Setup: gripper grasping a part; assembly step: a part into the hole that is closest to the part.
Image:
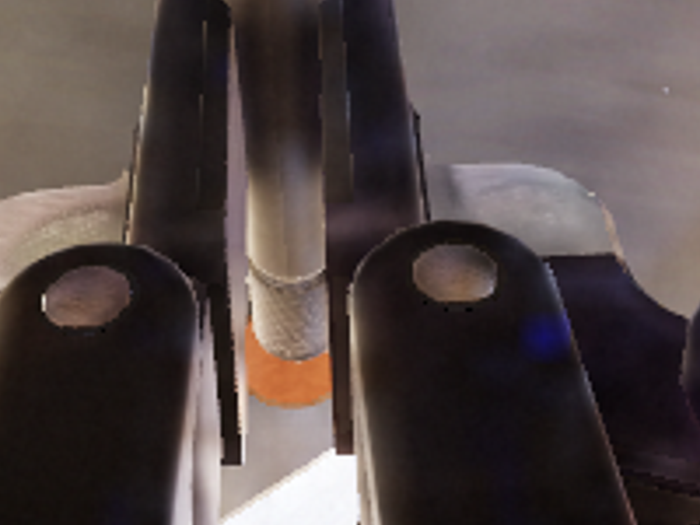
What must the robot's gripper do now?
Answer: It's lined up and straight, so push it straight in.

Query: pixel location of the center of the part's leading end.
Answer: [296, 330]

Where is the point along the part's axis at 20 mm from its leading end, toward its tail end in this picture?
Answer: [289, 216]

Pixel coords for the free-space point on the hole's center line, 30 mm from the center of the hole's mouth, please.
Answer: [279, 179]

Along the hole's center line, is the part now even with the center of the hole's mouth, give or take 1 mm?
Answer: no

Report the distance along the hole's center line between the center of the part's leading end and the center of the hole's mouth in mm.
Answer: 4.6 mm

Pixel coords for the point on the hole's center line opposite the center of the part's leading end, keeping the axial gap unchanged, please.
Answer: [292, 328]
